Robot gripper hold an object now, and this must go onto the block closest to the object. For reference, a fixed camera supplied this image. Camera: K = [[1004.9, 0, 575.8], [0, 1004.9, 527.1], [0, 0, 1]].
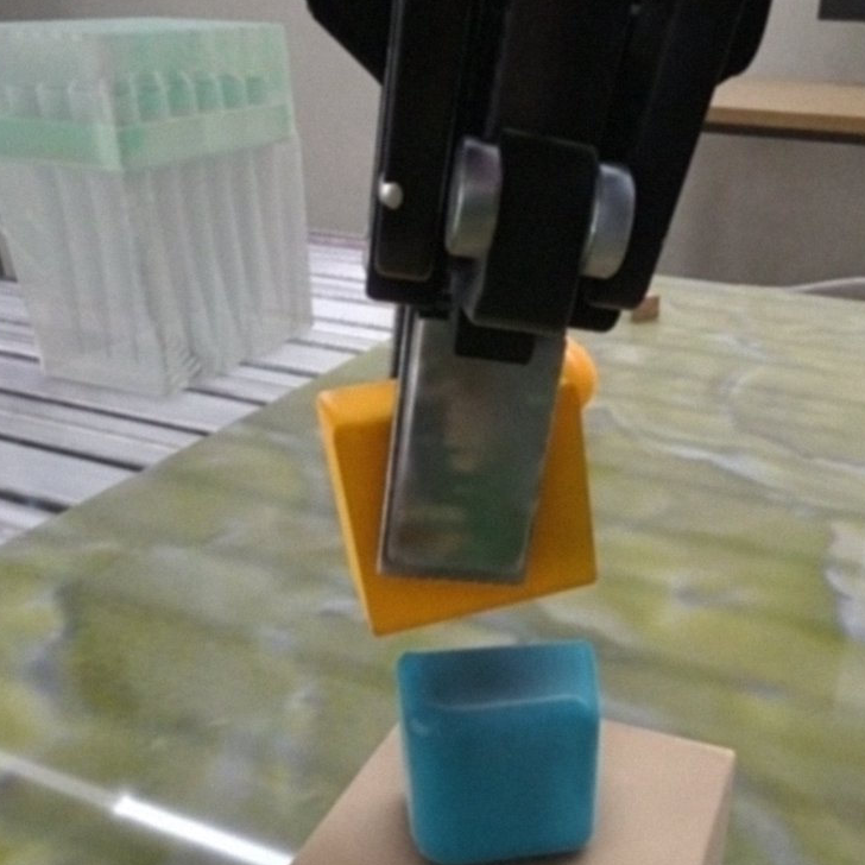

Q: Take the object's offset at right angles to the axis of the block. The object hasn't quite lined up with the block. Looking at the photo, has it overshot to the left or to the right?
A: It has overshot to the left.
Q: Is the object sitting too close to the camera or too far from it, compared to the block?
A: Too far
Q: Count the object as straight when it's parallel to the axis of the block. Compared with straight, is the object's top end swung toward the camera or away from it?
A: The top end is swung away from the camera.
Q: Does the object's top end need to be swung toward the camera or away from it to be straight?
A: The top end needs to be swung toward the camera.
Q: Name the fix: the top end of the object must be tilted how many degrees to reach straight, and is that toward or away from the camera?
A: 6 degrees toward the camera
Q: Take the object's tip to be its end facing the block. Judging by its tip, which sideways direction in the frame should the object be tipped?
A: Left
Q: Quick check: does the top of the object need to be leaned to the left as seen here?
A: No.
